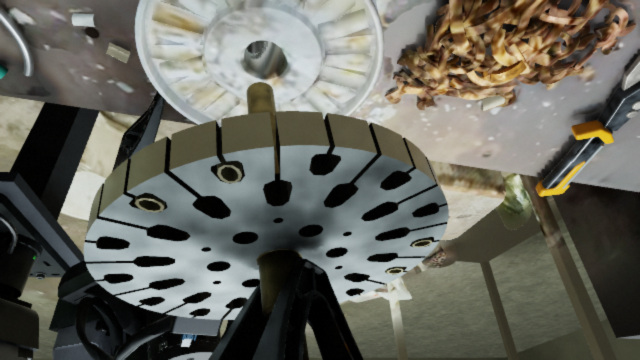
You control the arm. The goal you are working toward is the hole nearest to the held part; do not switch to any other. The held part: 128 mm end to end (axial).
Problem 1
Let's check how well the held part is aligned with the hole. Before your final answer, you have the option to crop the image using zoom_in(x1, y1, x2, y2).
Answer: zoom_in(150, 0, 380, 230)
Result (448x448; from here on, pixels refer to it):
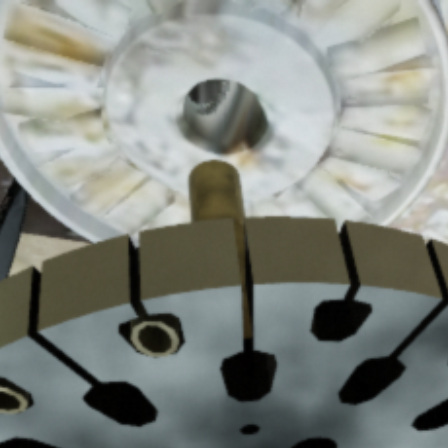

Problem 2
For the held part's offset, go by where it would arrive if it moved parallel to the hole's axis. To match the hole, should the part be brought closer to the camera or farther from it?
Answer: Farther

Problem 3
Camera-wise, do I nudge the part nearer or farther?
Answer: farther

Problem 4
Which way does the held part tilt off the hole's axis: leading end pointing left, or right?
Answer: left

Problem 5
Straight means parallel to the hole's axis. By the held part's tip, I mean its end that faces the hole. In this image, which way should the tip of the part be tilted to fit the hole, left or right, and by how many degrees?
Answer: Right, 7 degrees

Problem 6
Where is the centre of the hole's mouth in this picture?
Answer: (221, 118)

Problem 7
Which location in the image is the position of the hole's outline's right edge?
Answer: (266, 123)

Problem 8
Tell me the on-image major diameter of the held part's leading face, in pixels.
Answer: 53

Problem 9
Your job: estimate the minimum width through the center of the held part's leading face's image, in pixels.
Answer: 40

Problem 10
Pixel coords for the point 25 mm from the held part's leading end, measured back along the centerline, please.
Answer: (222, 252)

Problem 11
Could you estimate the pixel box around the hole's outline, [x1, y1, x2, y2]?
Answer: [176, 79, 266, 153]

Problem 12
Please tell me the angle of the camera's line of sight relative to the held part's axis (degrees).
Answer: 42

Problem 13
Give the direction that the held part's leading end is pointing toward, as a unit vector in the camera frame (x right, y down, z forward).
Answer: [-0.16, -0.80, 0.58]

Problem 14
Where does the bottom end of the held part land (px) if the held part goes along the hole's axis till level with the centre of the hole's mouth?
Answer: (219, 97)

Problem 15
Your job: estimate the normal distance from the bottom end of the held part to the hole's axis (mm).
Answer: 7
